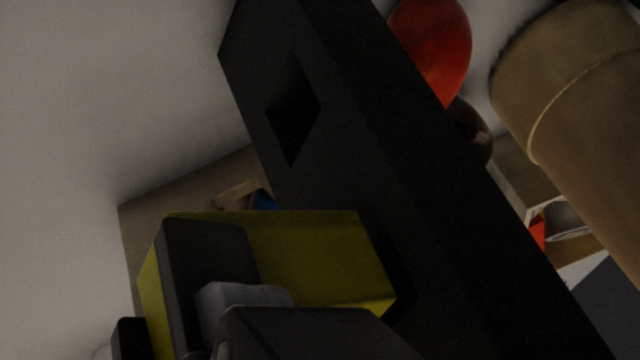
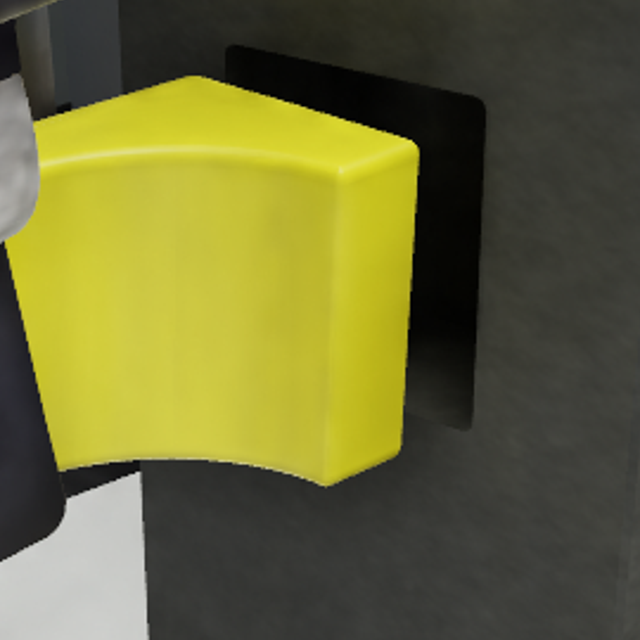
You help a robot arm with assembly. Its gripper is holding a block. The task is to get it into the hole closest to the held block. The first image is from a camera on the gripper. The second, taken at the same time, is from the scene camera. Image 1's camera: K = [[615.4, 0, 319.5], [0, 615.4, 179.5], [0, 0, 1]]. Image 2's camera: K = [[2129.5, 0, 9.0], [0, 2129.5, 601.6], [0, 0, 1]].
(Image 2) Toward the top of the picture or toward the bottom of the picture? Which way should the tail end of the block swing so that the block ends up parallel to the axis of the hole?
Down

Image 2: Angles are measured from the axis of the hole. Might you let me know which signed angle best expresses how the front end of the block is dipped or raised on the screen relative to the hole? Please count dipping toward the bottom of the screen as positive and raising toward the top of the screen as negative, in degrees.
+3°

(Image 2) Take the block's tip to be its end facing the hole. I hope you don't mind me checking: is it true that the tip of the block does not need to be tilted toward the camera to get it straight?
Yes

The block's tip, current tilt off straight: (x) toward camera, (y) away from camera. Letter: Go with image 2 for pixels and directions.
x

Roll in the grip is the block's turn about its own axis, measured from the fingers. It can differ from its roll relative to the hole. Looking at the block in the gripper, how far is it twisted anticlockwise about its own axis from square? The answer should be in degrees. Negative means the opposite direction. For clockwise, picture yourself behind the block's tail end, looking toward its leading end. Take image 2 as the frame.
-8
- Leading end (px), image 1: [353, 279]
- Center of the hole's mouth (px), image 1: [372, 278]
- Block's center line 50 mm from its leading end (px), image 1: [199, 295]
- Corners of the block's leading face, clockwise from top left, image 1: [356, 208], [401, 298], [350, 349], [314, 263]
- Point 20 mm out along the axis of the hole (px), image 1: [316, 284]
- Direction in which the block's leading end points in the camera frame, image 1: [0.82, 0.01, 0.57]
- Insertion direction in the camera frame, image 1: [0.85, -0.01, 0.52]
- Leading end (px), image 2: [298, 263]
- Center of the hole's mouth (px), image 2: [344, 238]
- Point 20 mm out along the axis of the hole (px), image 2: [195, 304]
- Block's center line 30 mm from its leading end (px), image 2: [47, 357]
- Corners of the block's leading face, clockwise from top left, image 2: [192, 63], [426, 140], [405, 466], [191, 365]
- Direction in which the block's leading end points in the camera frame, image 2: [0.79, -0.35, 0.51]
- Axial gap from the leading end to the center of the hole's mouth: 7 mm
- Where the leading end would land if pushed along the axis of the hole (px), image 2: [345, 242]
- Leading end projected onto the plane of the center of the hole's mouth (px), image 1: [371, 277]
